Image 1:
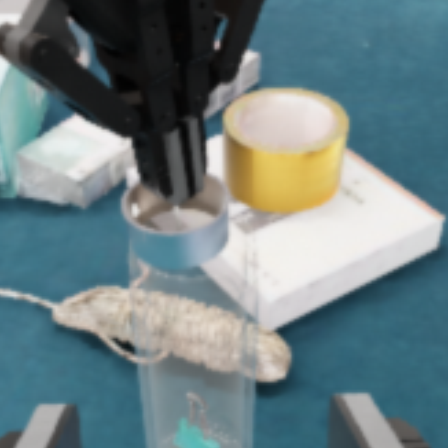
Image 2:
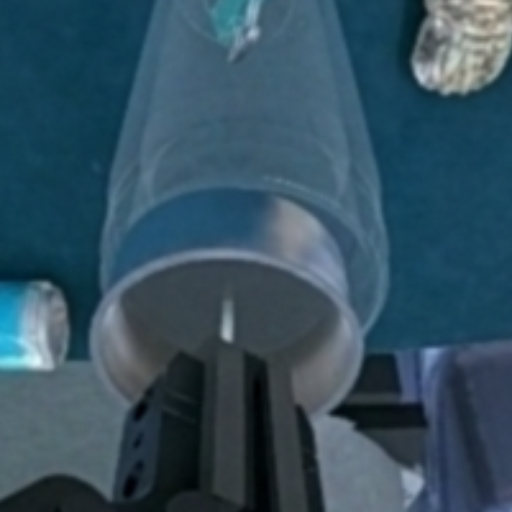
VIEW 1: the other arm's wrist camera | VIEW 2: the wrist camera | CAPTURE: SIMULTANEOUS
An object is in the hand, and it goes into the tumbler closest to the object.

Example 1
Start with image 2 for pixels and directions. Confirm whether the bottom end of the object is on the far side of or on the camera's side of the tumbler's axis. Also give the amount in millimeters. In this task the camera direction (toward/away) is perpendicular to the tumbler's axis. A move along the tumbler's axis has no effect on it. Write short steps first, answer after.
Image 2: leading end at (228, 283), tumbler at (244, 293)
Image 1: leading end at (180, 236), tumbler at (192, 238)
Let g be the gap along the axis, d the offset away from image 2's camera, and s the offset to the right in image 2
s ≈ -3.2 mm
In image 2 it looks -2.0 mm out along the axis: 0.69 g + 0.73 d + 0.01 s = -2.0
In image 1 it looks 1.1 mm out along the axis: 0.79 g - 0.16 d + 0.6 s = 1.1
Solving: g = 2.8 mm, d = -5.3 mm
So: 5.3 mm to the camera's side
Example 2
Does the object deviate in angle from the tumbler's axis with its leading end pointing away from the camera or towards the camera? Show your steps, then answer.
Leading end at (228, 283)
10 mm back along its center line: (227, 316)
If it were straight, that would be at (228, 318)
The difference has a component of 1.8 px towards the camera
At about 3.59 px/mm, that's 1.8 / 3.59 = 0.5 mm
Its rear end leans asin(0.5 / 10) = 3° that way, so its leading end points away from the camera
So: away
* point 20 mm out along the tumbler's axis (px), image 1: (191, 204)
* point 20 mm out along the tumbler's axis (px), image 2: (244, 363)
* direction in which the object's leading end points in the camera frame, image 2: [0.00, -0.42, 0.91]
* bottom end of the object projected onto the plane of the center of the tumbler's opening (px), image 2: (229, 274)
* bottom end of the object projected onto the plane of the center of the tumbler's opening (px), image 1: (180, 241)
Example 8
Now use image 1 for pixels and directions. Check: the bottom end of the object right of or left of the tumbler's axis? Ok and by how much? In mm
6.0 mm left
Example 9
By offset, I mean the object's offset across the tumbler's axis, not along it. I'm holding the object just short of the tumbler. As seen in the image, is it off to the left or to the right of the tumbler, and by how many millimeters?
To the left, 6.0 mm
